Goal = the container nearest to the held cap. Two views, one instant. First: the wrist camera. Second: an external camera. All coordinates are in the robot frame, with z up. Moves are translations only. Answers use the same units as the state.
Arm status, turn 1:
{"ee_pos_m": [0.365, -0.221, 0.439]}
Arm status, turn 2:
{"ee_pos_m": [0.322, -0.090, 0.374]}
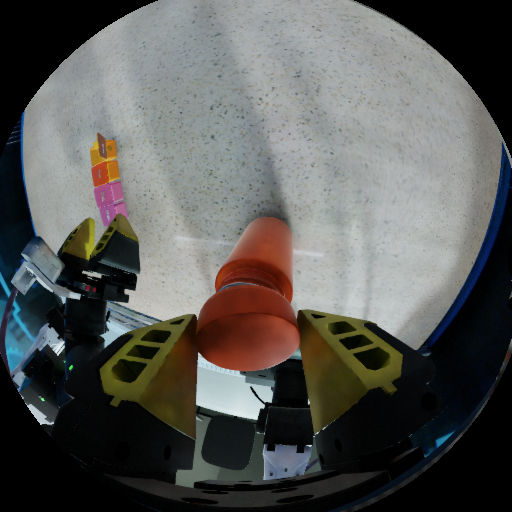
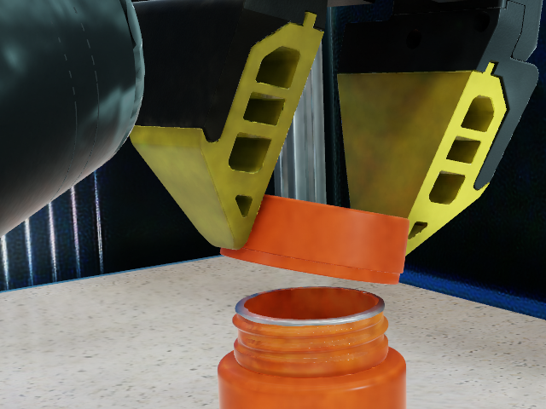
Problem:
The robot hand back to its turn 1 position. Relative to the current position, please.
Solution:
[0.043, -0.131, 0.065]
